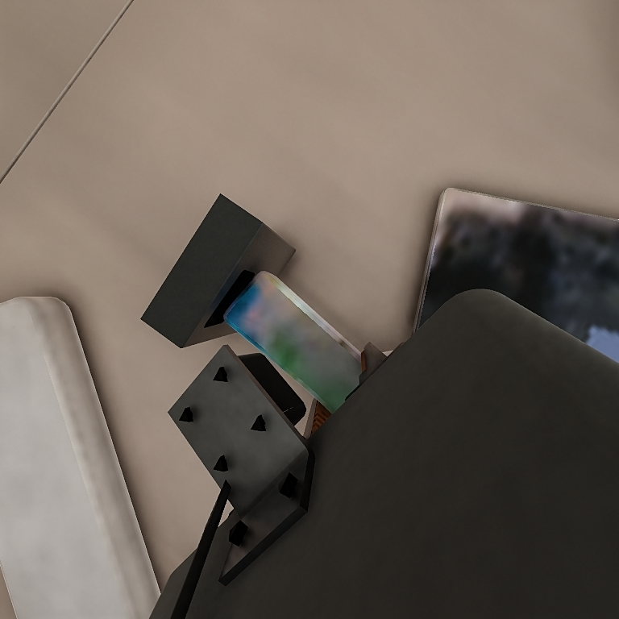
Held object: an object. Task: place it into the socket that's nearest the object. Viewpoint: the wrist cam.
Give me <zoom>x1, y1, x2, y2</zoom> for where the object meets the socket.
<zoom>120, 170, 410, 460</zoom>
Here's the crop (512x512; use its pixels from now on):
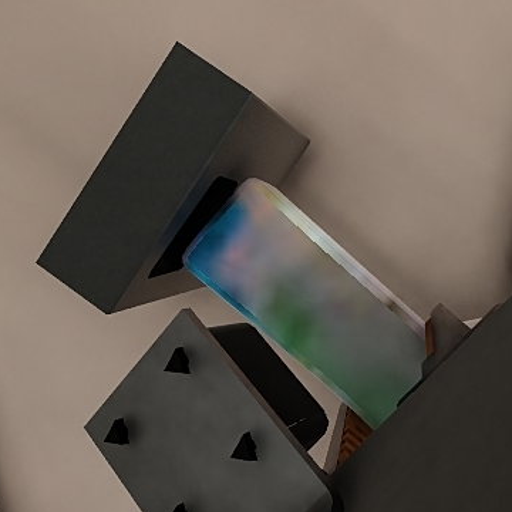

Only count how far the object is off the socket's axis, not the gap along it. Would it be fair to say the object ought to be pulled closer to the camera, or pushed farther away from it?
pulled

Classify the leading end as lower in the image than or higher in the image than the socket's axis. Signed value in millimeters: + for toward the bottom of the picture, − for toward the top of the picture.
-7

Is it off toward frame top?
Yes

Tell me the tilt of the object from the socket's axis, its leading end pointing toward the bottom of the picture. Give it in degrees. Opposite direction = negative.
-6

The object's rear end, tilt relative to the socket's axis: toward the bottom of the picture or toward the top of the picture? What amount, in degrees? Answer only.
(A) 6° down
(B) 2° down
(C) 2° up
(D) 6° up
A
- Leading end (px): (222, 216)
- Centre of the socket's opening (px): (195, 227)
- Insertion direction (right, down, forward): [-0.82, -0.57, 0.08]
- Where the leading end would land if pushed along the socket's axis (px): (216, 211)
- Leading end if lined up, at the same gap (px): (202, 232)
